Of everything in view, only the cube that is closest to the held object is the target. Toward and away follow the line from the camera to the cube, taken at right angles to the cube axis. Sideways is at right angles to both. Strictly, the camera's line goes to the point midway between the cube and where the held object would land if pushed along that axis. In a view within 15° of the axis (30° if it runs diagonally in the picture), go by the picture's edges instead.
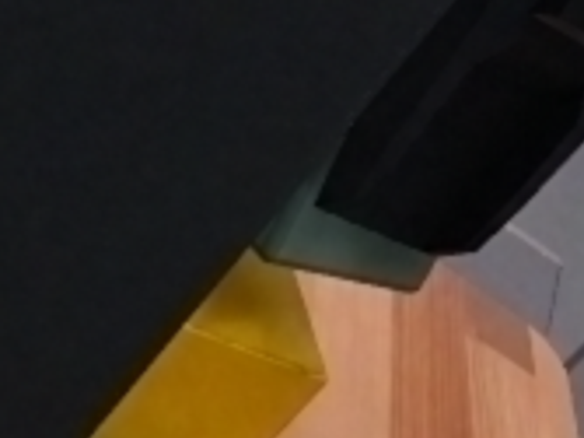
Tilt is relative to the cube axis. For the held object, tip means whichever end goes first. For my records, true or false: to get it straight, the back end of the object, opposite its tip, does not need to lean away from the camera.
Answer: True
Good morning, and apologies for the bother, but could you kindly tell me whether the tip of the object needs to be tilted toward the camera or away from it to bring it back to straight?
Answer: Away
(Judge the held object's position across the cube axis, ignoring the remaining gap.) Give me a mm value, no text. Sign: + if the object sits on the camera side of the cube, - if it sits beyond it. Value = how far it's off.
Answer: -1.8
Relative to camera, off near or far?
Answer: Far
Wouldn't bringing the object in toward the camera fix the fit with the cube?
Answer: Yes
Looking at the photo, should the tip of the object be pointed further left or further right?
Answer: It should be pointed further left.
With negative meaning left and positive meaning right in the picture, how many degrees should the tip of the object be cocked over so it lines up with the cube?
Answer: -13°
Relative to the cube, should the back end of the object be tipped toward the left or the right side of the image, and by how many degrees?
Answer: Toward the right side, 13 degrees
